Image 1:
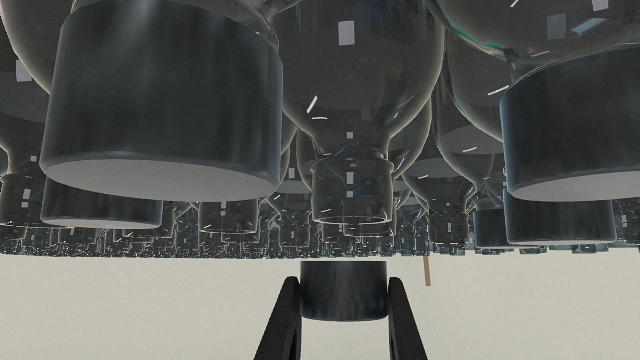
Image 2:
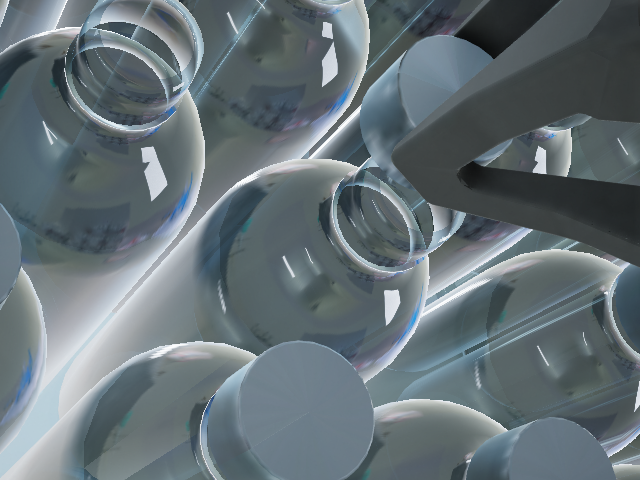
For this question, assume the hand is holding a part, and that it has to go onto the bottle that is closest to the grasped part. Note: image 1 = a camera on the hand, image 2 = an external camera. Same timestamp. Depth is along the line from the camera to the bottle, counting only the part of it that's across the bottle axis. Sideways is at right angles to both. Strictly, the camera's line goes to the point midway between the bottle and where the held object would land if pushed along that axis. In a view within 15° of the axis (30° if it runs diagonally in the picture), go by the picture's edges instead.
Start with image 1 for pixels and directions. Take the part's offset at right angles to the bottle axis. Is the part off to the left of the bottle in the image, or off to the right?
It's off to the left.

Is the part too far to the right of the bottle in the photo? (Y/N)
N

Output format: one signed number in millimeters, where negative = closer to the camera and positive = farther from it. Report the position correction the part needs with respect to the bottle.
-9.2

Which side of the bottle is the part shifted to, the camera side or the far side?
The far side, 9.2 mm.

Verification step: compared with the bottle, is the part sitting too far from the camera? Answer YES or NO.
YES
